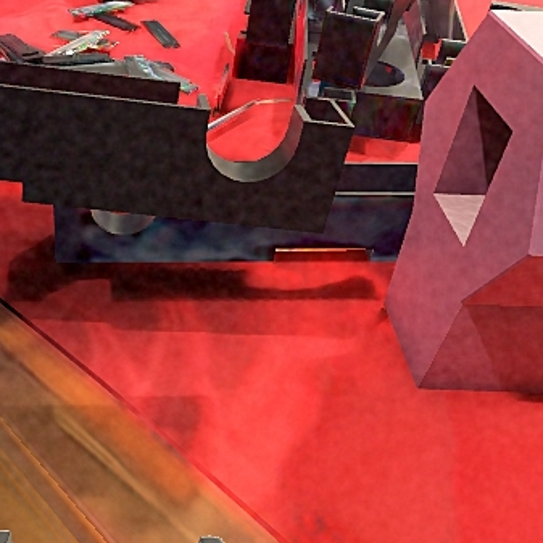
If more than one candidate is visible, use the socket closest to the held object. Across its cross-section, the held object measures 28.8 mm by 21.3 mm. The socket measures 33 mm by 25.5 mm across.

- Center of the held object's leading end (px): [328, 166]
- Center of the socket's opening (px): [468, 165]
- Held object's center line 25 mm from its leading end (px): [234, 155]
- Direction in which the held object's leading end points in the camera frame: [0.99, 0.10, 0.07]
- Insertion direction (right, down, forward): [1.00, 0.04, 0.01]
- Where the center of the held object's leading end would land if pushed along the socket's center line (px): [464, 171]
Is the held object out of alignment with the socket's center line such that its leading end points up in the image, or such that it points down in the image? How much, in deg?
4 degrees down
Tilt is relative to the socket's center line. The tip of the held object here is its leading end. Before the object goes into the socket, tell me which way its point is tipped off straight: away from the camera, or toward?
Away
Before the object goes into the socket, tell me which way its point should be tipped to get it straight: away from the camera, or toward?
Toward
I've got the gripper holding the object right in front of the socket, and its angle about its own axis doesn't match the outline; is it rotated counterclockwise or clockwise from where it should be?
It's rotated 8° counterclockwise from where it should be.
